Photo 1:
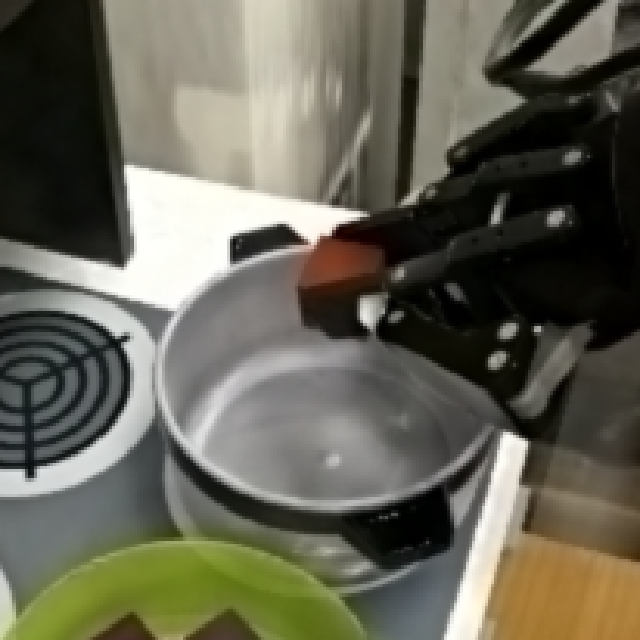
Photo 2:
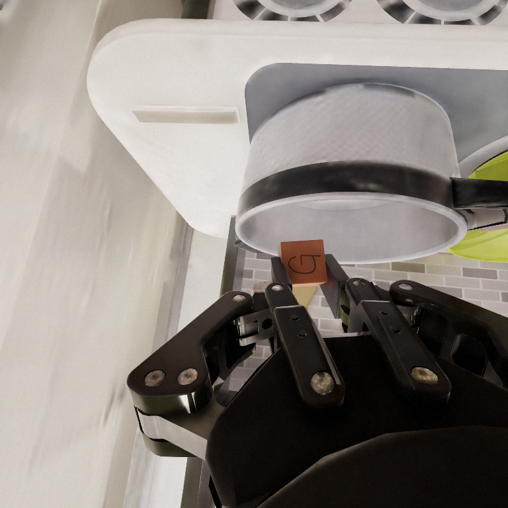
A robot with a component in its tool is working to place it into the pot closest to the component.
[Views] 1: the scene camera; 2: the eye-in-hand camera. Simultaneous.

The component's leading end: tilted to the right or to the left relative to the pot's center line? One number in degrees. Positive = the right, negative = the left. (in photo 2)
-9
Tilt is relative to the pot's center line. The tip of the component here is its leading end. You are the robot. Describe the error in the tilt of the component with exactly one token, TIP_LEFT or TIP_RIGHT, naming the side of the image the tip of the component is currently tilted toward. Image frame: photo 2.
TIP_LEFT
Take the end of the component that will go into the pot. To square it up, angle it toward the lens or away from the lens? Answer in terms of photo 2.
Away from the lens
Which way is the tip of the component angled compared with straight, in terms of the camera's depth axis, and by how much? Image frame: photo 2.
Toward the camera, 4°
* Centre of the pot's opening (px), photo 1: (330, 360)
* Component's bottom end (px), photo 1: (345, 308)
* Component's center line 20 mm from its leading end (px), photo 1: (342, 274)
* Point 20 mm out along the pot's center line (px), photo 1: (331, 321)
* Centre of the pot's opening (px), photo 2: (337, 242)
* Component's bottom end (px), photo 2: (298, 245)
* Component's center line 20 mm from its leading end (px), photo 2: (301, 277)
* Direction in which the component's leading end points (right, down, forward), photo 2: [-0.06, -0.98, 0.19]
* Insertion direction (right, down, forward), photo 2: [0.10, -0.97, 0.23]
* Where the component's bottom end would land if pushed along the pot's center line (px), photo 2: (298, 239)
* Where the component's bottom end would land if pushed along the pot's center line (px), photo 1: (345, 315)
